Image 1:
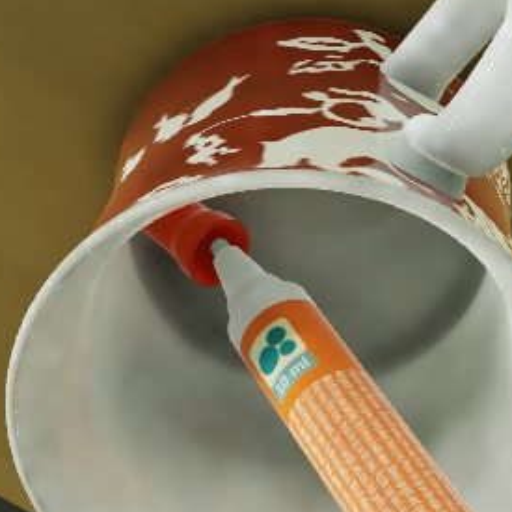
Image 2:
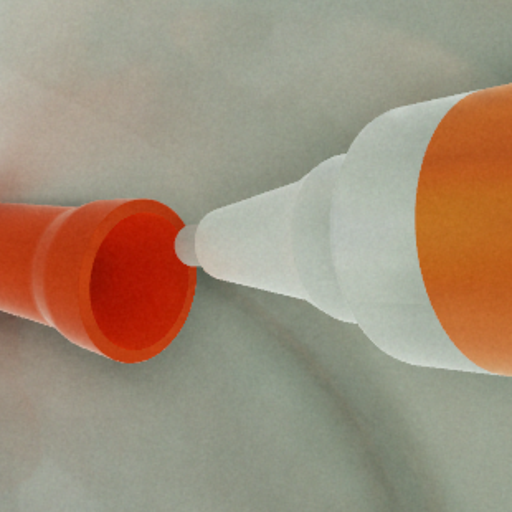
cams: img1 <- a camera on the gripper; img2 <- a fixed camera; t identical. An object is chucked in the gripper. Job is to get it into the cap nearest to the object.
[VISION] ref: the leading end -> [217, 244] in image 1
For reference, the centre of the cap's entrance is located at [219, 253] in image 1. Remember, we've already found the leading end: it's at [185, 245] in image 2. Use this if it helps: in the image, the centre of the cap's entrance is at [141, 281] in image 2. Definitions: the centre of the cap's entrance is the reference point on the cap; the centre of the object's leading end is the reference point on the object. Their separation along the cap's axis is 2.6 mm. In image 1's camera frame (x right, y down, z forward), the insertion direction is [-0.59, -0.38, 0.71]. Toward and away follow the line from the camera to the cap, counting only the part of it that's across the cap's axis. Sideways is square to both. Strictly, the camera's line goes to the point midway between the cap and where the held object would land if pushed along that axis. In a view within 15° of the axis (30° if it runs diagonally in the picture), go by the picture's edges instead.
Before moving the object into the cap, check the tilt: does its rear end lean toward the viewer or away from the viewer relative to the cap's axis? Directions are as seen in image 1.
Toward
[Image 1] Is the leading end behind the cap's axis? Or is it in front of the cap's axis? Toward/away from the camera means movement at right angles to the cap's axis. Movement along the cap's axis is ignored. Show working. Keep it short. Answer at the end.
Image 1: leading end at [217, 244], cap at [219, 253]
Image 2: leading end at [185, 245], cap at [141, 281]
Let g be the gap along the axis, d the offset away from image 1's camera, and s the offset downward in image 1
s ≈ -1.3 mm
In image 1 it looks -1.4 mm out along the axis: 0.69 g + 0.72 d = -1.4
In image 2 it looks -4.0 mm across the axis (down is positive): 0.98 d - 0.21 s = -4.0
Solving: g = 2.5 mm, d = -4.4 mm
Final answer: In front
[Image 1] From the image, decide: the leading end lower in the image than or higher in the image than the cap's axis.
Higher
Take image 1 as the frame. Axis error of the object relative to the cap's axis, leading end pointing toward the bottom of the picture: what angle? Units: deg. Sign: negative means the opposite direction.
-13
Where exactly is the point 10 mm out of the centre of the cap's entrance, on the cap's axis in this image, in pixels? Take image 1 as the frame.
[247, 273]
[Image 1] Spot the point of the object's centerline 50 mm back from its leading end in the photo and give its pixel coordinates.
[330, 405]
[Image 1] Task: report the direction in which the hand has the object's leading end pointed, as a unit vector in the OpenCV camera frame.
[-0.42, -0.53, 0.74]
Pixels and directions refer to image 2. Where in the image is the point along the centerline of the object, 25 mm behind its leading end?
[426, 234]
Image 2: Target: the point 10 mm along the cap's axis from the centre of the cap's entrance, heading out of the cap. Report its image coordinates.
[227, 298]
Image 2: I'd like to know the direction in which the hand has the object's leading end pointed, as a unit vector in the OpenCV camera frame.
[-0.48, 0.06, 0.87]
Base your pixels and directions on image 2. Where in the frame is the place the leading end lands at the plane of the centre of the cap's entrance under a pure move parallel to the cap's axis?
[165, 243]
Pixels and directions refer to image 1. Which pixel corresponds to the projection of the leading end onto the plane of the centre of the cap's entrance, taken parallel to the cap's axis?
[210, 239]
